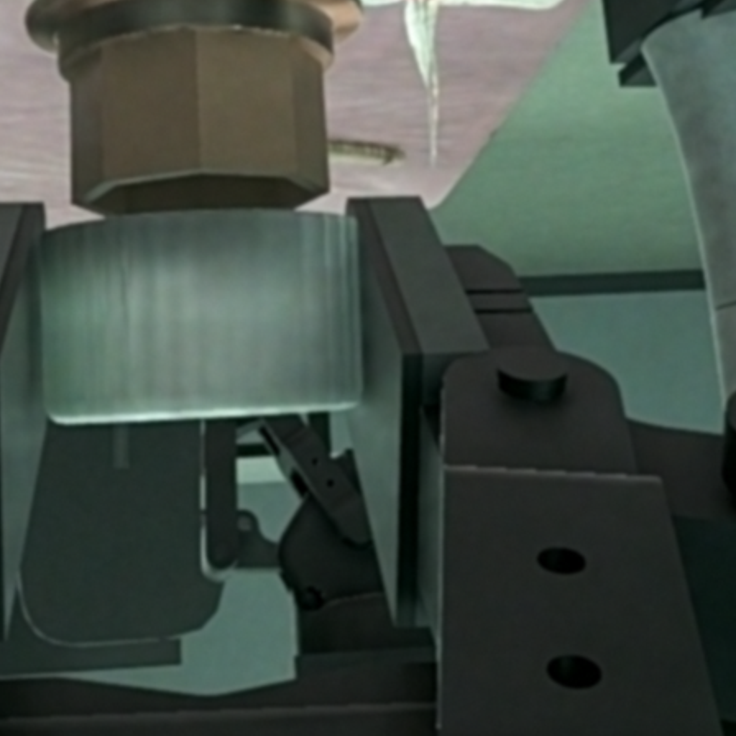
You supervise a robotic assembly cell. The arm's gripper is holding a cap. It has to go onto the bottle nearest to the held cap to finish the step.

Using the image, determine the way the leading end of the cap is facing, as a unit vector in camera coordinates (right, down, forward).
[-0.05, -0.96, 0.26]

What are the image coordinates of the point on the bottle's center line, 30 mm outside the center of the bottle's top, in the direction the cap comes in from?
(213, 548)

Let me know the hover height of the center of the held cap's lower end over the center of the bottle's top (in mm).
3 mm

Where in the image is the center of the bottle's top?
(202, 198)

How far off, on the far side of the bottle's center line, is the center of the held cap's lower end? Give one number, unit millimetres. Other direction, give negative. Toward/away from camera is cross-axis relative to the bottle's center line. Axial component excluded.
0

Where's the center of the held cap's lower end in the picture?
(200, 227)

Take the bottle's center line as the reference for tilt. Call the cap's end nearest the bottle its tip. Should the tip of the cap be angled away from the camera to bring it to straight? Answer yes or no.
yes

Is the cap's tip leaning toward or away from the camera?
It's leaning toward the camera.

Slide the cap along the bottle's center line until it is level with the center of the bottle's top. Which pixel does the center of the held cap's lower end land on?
(199, 198)

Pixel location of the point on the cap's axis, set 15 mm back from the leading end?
(205, 399)

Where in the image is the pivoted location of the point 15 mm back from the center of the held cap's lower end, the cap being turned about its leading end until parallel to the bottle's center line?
(206, 398)
